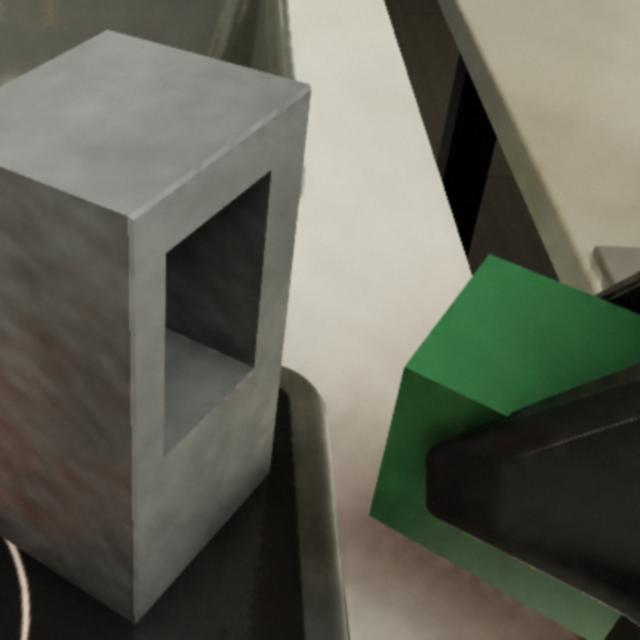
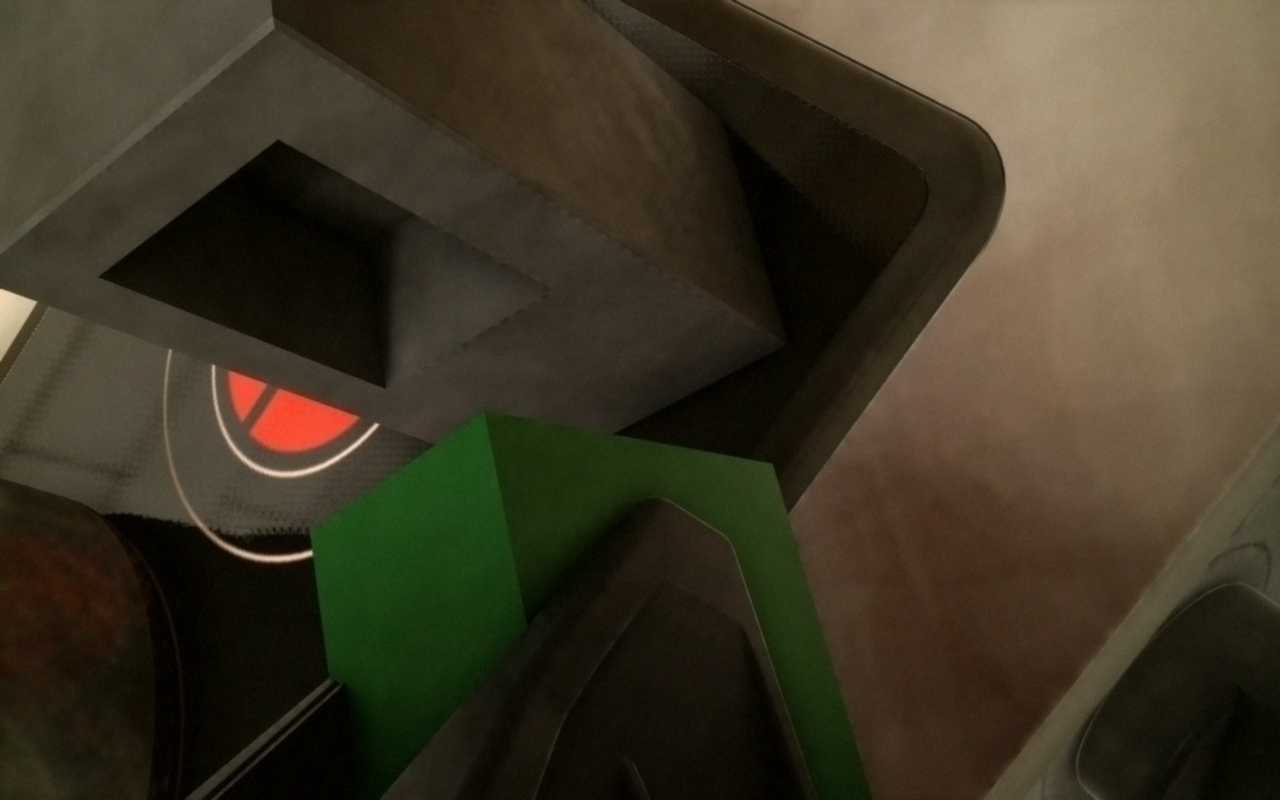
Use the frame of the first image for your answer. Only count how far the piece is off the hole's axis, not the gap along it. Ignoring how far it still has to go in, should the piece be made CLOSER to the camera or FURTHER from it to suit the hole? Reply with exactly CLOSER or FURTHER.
CLOSER
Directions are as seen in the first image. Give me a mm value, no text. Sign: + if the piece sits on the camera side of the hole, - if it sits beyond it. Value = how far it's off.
-18.4
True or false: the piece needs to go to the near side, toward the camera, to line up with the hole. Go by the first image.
True
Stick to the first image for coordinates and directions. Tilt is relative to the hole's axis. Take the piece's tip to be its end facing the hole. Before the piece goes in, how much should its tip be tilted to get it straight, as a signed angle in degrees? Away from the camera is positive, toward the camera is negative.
+2°
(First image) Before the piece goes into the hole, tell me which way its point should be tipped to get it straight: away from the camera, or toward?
Away
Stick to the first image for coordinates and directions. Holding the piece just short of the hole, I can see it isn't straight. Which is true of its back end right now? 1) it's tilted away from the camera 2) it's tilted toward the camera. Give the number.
1
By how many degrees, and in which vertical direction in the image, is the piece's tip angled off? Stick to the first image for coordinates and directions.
3° up
